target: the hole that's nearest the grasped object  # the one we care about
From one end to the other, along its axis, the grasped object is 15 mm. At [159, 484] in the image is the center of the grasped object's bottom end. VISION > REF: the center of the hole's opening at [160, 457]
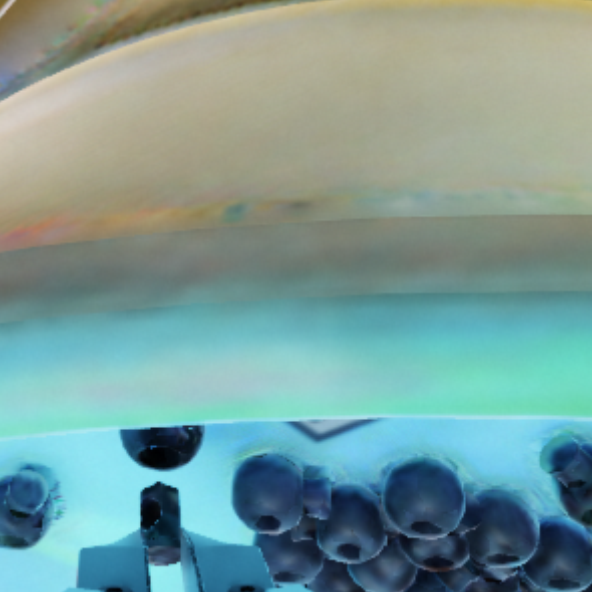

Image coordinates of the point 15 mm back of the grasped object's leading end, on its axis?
[161, 554]
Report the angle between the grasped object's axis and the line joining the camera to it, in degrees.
63°
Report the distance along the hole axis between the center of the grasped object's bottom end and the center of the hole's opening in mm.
3.2 mm
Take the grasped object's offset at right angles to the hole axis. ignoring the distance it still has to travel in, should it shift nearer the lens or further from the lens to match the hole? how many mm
nearer the lens, 5.2 mm
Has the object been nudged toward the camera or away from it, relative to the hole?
Away from it
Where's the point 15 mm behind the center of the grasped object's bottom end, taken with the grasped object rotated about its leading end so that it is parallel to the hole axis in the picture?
[154, 554]
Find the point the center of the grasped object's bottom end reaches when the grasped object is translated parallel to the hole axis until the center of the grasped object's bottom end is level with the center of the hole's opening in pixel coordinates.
[160, 470]
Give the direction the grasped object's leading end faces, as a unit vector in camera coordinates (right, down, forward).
[-0.02, -0.73, 0.68]
